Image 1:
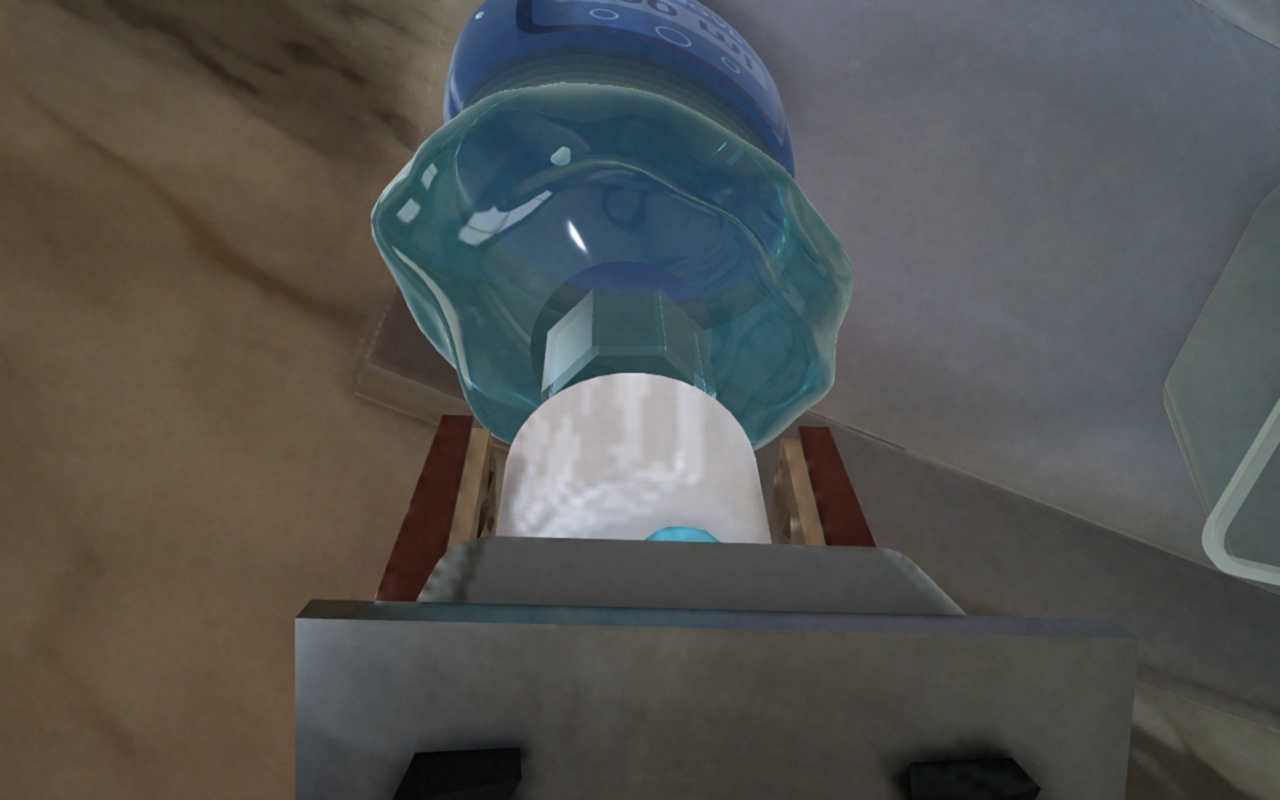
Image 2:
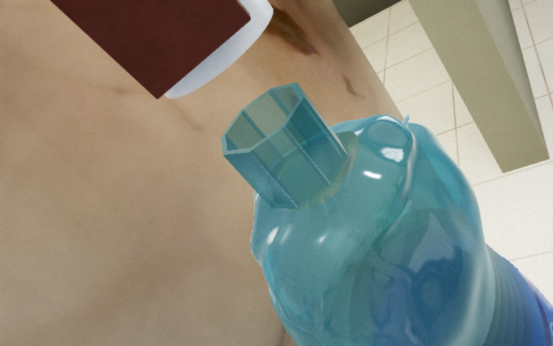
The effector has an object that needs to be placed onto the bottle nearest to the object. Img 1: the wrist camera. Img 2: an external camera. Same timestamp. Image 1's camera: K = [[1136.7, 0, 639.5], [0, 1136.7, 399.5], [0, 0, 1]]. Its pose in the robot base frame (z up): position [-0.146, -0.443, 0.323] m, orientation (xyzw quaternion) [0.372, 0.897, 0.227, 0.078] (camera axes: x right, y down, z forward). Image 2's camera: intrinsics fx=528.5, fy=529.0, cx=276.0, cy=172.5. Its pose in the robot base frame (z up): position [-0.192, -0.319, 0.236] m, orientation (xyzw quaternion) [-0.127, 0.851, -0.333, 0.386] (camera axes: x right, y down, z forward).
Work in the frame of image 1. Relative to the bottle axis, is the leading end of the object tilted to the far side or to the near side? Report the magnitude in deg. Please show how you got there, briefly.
If it were straight, the object would be seen about 32° from end-on
It's seen about 32° from end-on
Its back end leans 32 - 32 = 0°
Final answer: 0 degrees

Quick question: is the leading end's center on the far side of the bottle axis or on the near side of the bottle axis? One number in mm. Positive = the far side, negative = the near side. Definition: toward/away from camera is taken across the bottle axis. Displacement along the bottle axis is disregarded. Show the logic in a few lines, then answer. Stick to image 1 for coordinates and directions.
Image 1: leading end at [631, 485], bottle at [628, 424]
Image 2: leading end at [217, 50], bottle at [260, 117]
Let g be the gap along the axis, d the offset away from image 1's camera, and s the offset to the right in image 1
s ≈ 0.0 mm
In image 1 it looks 7.5 mm out along the axis: 0.48 g + 0.88 d = 7.5
In image 2 it looks 17.8 mm out along the axis: 0.92 g + 0.05 d - 0.39 s = 17.8
Solving: g = 19.5 mm, d = -2.1 mm
Final answer: -2.1
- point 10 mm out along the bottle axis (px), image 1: [630, 461]
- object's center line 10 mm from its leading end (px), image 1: [632, 533]
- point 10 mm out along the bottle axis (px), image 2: [235, 87]
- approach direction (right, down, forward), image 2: [0.57, 0.66, 0.48]
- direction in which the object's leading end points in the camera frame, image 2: [0.58, 0.66, 0.47]
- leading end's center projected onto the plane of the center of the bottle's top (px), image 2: [267, 112]
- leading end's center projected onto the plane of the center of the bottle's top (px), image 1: [628, 410]

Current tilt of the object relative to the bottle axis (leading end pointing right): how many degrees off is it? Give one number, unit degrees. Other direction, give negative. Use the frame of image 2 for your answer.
0
